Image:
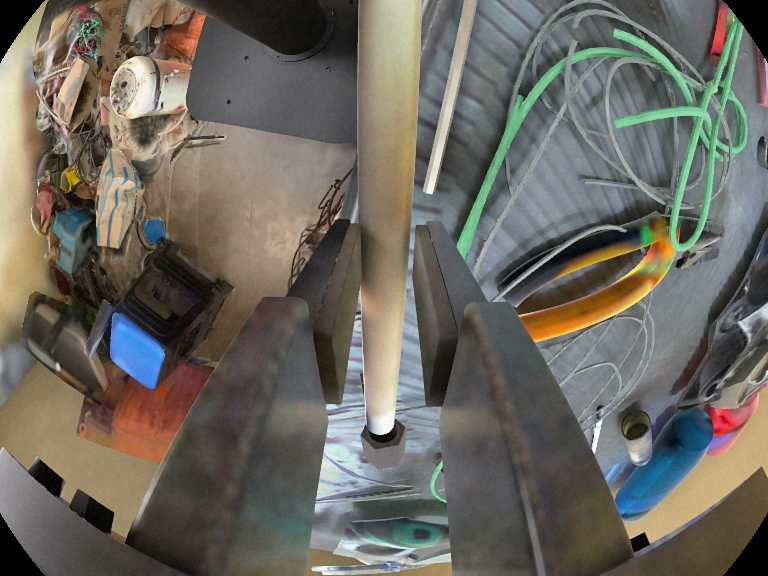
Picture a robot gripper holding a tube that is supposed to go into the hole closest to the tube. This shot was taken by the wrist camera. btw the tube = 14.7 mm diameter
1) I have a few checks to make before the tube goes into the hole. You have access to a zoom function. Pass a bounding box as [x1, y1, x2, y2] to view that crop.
[310, 350, 440, 480]
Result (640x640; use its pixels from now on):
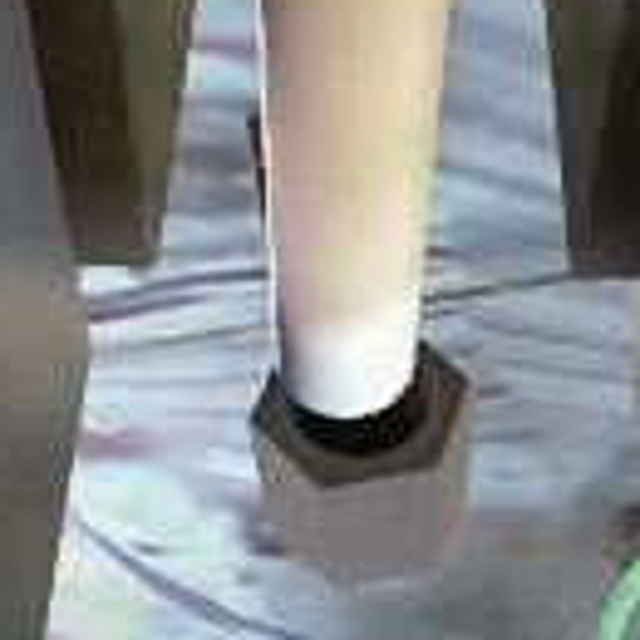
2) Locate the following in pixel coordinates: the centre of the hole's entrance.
(359, 399)
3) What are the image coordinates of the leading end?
(344, 360)
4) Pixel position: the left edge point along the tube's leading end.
(274, 363)
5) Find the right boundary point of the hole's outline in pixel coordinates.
(429, 393)
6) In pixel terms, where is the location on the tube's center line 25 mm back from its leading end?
(347, 235)
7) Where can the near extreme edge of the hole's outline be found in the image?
(365, 457)
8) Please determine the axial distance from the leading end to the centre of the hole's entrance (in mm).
11.4
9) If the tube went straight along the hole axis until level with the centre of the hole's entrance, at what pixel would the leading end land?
(350, 415)
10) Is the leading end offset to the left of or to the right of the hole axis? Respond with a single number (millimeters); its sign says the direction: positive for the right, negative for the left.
-1.2
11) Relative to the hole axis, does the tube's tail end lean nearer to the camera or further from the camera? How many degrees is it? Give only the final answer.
6° nearer
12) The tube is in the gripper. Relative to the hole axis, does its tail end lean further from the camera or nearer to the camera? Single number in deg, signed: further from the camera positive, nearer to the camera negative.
-6
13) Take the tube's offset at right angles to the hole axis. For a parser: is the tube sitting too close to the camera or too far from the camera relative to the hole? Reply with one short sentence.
It is too close to the camera.
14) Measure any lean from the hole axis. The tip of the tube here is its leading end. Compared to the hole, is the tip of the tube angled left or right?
Left.
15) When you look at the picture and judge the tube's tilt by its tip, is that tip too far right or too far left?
The tip is too far left.
